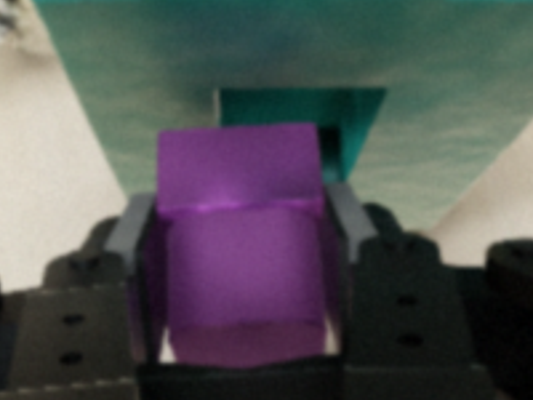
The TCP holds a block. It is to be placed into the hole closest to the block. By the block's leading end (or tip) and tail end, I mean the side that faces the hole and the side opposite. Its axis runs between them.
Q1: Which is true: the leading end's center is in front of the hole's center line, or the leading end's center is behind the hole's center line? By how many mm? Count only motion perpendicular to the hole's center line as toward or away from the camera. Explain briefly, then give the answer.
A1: Leading end at x=242, y=209, hole at x=290, y=147
Gap along the axis ≈ 17.5 mm
Pushed straight in, it lands at x=240, y=137
Its miss has a component of 12.5 px toward the viewer
Scale that way ≈ 1.51 px/mm
Offset = 12.5 / 1.51 = 8.3 mm
Answer: 8.3 mm in front
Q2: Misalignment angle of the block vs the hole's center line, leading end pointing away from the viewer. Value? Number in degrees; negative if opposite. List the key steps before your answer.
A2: If it were straight, the block would be seen about 74° from end-on
It's seen about 60° from end-on
Its tail end leans 74 - 60 = 14° toward the viewer, so its leading end points away from the viewer
Answer: 14
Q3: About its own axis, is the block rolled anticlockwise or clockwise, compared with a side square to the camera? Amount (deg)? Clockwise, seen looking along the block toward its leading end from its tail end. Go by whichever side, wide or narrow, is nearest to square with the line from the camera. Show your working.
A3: Across its leading end, its midline runs from x=175, y=213 to x=309, y=205
Square to the camera, that would run from x=175, y=212 to x=309, y=205
So it's rolled about 0°
Answer: 0 deg
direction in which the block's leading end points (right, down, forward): [-0.07, -0.85, 0.52]
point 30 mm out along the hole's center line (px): x=296, y=268
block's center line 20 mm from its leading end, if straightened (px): x=244, y=296
